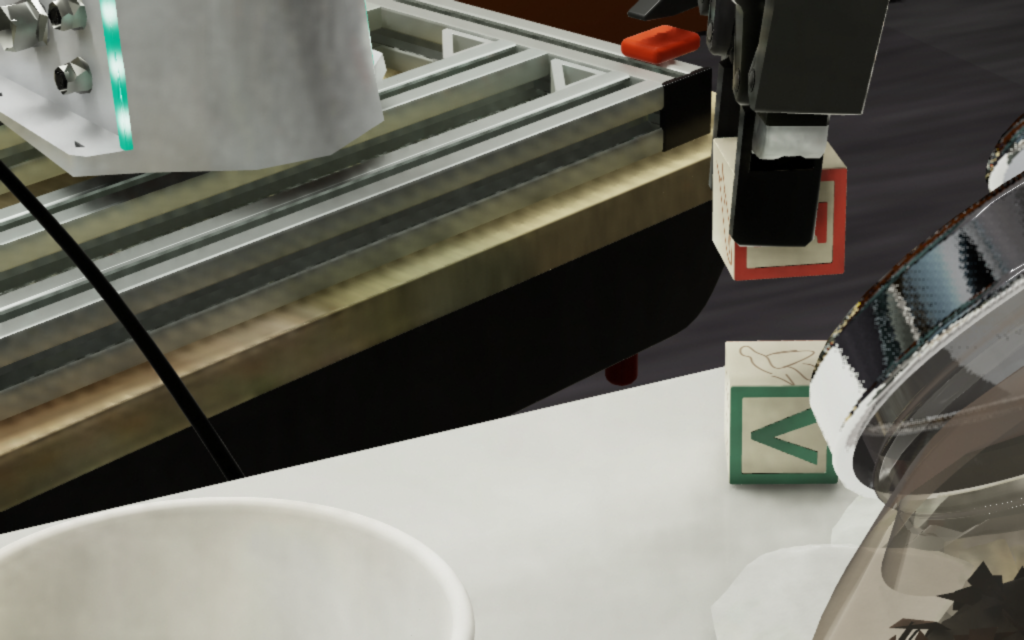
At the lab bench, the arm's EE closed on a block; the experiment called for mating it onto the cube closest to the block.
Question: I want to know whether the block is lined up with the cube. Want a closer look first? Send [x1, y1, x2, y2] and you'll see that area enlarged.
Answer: [630, 180, 950, 500]
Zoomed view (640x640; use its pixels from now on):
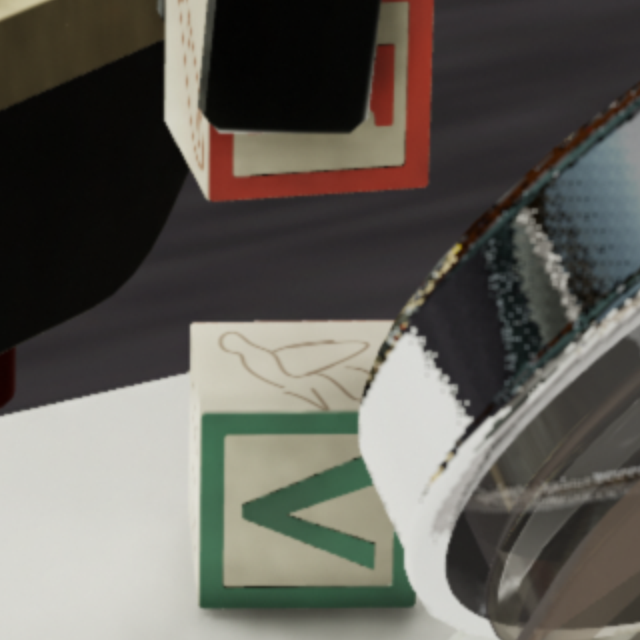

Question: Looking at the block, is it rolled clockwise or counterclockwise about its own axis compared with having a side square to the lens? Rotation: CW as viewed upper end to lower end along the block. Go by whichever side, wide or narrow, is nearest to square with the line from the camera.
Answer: Counterclockwise

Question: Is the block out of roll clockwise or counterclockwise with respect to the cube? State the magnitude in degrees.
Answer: Counterclockwise, 8.7°

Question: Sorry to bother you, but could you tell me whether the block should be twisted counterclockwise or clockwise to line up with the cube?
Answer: Clockwise

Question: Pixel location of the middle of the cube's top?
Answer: [303, 364]

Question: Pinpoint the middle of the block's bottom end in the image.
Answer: [294, 154]

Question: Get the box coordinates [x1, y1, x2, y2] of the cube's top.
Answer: [188, 318, 423, 413]

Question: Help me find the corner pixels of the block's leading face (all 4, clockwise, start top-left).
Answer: [163, 121], [376, 107], [429, 188], [207, 203]

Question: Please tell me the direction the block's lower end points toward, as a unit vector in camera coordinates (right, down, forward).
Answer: [0.02, 0.92, 0.38]

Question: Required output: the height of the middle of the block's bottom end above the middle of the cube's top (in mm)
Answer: 31.4 mm

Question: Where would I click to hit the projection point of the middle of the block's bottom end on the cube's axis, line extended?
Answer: [307, 150]

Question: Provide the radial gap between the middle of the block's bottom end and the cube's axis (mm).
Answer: 2.2 mm
